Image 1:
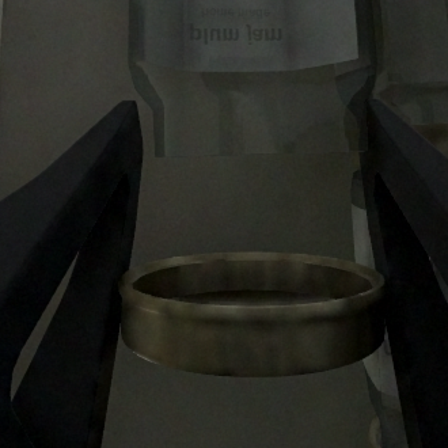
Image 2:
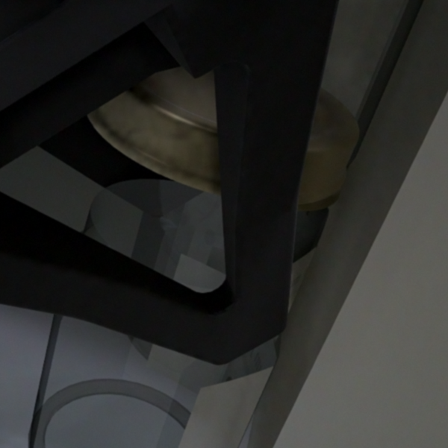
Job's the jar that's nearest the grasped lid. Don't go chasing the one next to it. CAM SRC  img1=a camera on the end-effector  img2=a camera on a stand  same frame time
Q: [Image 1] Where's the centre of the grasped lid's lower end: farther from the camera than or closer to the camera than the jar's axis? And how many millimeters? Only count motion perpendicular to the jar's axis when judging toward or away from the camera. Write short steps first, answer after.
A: Image 1: leading end at [251, 273], jar at [260, 154]
Image 2: leading end at [216, 135], jar at [192, 229]
Let g be the gap along the axis, d the offset away from image 1's camera, and s the offset to the right in image 1
s ≈ -2.4 mm
In image 1 it looks 21.2 mm out along the axis: 1.0 g = 21.2
In image 2 it looks -1.0 mm across the axis (right is positive): 0.91 d - 0.42 s = -1.0
Solving: g = 21.2 mm, d = -2.2 mm
Final answer: Closer, 2.2 mm

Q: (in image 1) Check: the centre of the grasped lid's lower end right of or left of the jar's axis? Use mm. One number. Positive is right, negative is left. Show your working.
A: Leading end at [251, 273], jar at [260, 154]
Gap along the axis ≈ 21.2 mm
Pushed straight on, it lands at [247, 154]
Its miss has a component of 12.6 px left
Scale that way ≈ 5.15 px/mm
Offset = 12.6 / 5.15 = 2.4 mm
Final answer: -2.4

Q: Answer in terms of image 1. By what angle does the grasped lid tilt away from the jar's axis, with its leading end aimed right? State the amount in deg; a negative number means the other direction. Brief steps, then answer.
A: Leading end at [251, 273]
10 mm back along its center line: [252, 332]
If it were straight, that would be at [253, 332]
The difference has a component of 1.1 px left
At about 5.55 px/mm, that's 1.1 / 5.55 = 0.2 mm
Its tail end leans asin(0.2 / 10) = 1° that way, so its leading end points right
Final answer: 1
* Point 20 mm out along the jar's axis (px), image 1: [264, 263]
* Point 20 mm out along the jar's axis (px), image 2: [221, 137]
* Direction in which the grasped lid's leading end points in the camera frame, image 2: [-0.26, 0.79, 0.55]
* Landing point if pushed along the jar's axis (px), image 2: [184, 234]
